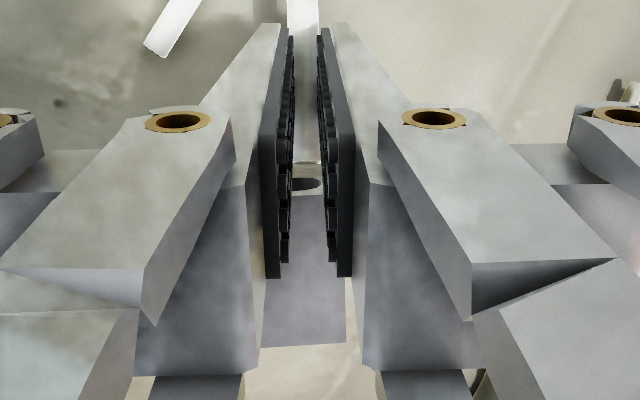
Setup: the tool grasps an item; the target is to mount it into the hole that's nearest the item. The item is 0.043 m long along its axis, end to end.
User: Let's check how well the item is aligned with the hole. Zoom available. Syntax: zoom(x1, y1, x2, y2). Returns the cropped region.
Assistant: zoom(200, 30, 430, 260)
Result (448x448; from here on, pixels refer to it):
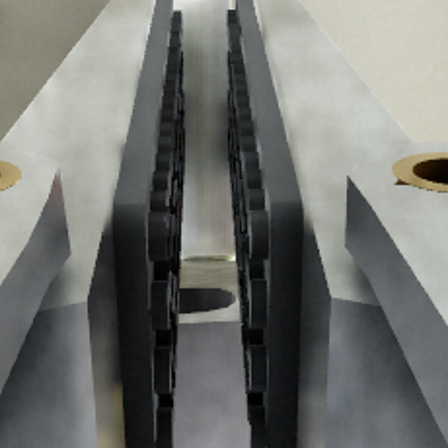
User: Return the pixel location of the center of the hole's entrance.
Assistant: [180, 300]
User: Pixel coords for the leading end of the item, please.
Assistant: [209, 259]
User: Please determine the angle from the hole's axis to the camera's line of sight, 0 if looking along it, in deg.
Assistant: 74.5
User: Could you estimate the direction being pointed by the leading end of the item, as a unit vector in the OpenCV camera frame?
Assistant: [0.03, 1.00, -0.07]
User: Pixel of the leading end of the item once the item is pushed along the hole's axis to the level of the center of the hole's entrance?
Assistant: [210, 284]
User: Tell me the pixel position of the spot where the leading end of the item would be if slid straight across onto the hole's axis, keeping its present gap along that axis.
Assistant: [178, 275]
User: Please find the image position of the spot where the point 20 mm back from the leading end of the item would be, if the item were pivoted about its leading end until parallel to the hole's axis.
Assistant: [201, 97]
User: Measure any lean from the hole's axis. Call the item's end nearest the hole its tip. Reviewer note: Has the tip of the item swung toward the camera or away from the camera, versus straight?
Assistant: The tip has swung 21.2° toward the camera.
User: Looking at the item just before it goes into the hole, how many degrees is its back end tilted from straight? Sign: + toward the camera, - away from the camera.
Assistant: -21.2°
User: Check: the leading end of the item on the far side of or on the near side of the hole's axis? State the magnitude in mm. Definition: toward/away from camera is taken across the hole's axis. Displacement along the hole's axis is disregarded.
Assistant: 7.2 mm to the far side
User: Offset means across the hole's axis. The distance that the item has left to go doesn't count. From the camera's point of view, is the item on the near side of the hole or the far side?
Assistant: The far side.
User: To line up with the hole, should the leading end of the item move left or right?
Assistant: Left
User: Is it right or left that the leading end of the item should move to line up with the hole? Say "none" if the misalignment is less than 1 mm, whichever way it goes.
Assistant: Left
